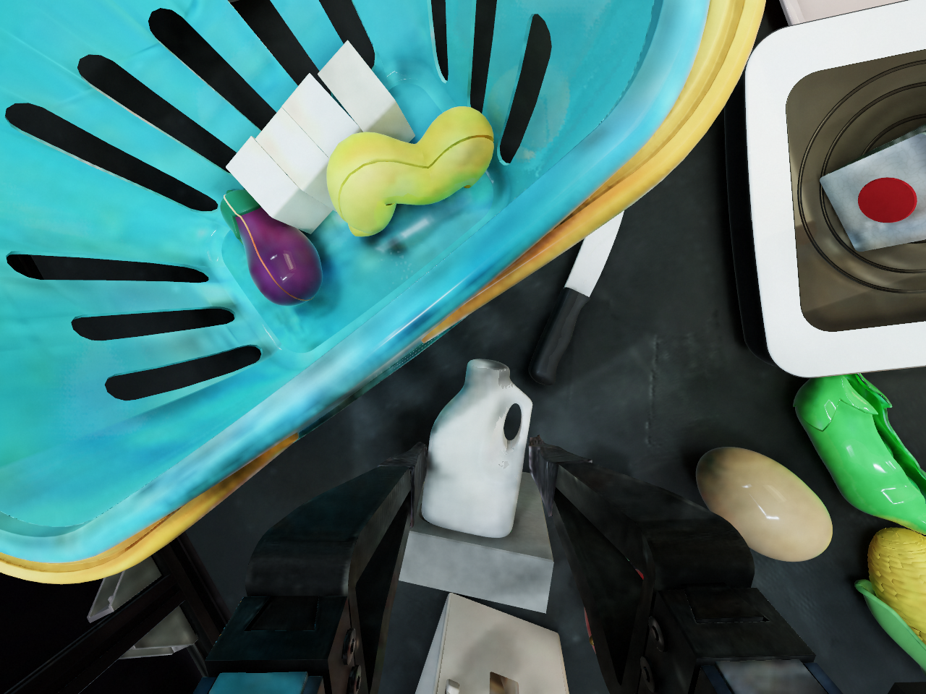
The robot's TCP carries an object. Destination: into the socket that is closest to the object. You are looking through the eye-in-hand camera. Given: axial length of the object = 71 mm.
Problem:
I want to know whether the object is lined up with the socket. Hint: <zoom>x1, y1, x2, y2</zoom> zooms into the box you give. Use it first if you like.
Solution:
<zoom>340, 320, 640, 620</zoom>
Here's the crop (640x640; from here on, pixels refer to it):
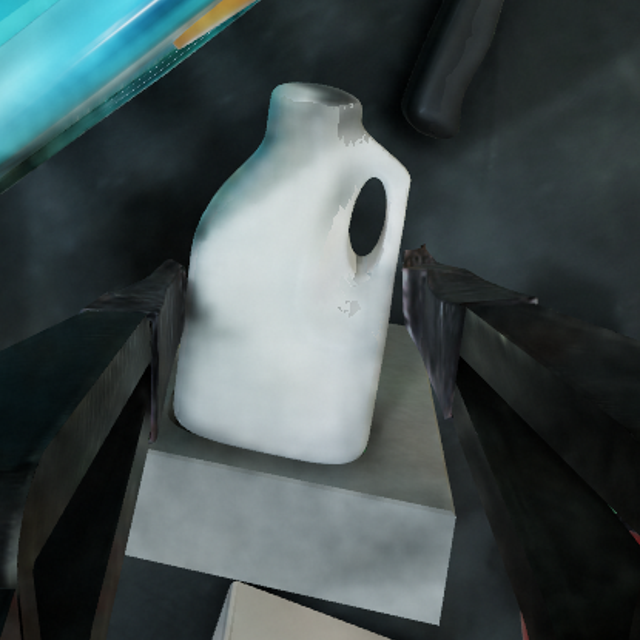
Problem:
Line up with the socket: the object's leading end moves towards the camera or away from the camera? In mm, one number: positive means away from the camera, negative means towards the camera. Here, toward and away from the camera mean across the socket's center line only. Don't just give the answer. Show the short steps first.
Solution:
Leading end at (271, 410), socket at (270, 405)
Gap along the axis ≈ 1.2 mm
Pushed straight in, it lands at (271, 415)
Its miss has a component of 9.7 px towards the camera
Scale that way ≈ 2.65 px/mm
Offset = 9.7 / 2.65 = 3.7 mm
=> 3.7
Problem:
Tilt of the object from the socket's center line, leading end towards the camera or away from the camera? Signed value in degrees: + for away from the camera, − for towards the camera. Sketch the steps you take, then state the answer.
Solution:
Leading end at (271, 410)
50 mm back along its center line: (303, 192)
If it were straight, that would be at (300, 185)
The difference has a component of 5.5 px towards the camera
At about 1.29 px/mm, that's 5.5 / 1.29 = 4.3 mm
Its rear end leans asin(4.3 / 50) = 5° that way, so its leading end points away from the camera
=> 5
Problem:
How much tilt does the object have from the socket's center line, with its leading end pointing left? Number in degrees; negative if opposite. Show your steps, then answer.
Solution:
Leading end at (271, 410)
50 mm back along its center line: (303, 192)
If it were straight, that would be at (300, 185)
The difference has a component of 3.5 px right
At about 4.84 px/mm, that's 3.5 / 4.84 = 0.7 mm
Its rear end leans asin(0.7 / 50) = 1° that way, so its leading end points left
=> 1
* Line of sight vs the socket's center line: 59°
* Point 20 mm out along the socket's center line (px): (281, 319)
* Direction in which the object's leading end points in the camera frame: [-0.13, 0.98, 0.18]
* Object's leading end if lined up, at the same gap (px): (270, 400)
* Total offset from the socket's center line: 3.7 mm
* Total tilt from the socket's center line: 5°
